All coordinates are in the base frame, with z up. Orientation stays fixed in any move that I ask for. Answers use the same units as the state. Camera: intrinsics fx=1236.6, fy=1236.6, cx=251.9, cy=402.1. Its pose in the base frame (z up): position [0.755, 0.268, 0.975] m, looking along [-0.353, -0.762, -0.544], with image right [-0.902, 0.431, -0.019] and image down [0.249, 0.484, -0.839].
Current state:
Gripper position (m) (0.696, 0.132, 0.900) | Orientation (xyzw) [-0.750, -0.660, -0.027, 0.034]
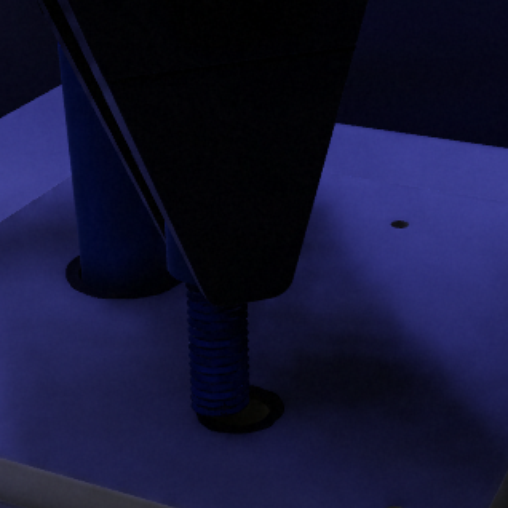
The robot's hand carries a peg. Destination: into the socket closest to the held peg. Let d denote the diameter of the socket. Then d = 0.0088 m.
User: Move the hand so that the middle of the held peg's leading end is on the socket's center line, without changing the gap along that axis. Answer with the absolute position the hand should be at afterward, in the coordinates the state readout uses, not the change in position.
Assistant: (0.692, 0.130, 0.900)
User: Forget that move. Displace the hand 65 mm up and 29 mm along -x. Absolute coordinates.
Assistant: (0.667, 0.132, 0.965)
